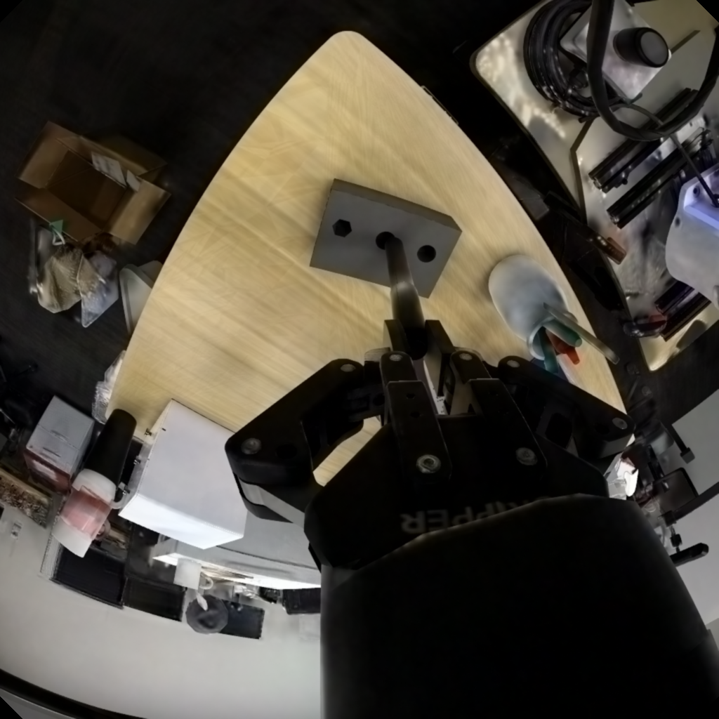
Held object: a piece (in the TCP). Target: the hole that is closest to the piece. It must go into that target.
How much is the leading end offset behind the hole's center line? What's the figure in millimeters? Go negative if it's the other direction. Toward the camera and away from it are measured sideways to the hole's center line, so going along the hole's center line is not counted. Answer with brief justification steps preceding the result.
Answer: Leading end at (393, 245), hole at (385, 240)
Gap along the axis ≈ 2.8 mm
Pushed straight in, it lands at (393, 244)
Its miss has a component of 4.8 px away from the viewer
Scale that way ≈ 1.1 px/mm
Offset = 4.8 / 1.1 = 4.4 mm
Answer: 4.4
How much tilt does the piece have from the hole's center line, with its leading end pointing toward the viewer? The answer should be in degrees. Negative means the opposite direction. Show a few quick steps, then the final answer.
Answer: If it were straight, the piece would be seen about 24° from end-on
It's seen about 22° from end-on
Its tail end leans 24 - 22 = 2° toward the viewer, so its leading end points away from the viewer
Answer: -2
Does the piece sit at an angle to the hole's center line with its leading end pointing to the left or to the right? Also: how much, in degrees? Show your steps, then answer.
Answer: Leading end at (393, 245)
50 mm back along its center line: (399, 272)
If it were straight, that would be at (400, 274)
The difference has a component of 1.1 px to the left
At about 1.45 px/mm, that's 1.1 / 1.45 = 0.8 mm
Its tail end leans asin(0.8 / 50) = 1° that way, so its leading end points to the right
Answer: right, 1°
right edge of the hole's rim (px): (395, 238)
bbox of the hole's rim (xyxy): [375, 231, 395, 249]
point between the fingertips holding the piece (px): (411, 337)
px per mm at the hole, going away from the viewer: 1.1
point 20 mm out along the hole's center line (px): (387, 250)
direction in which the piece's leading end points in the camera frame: [0.01, -0.65, 0.76]
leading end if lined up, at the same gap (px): (385, 242)
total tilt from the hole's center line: 3°
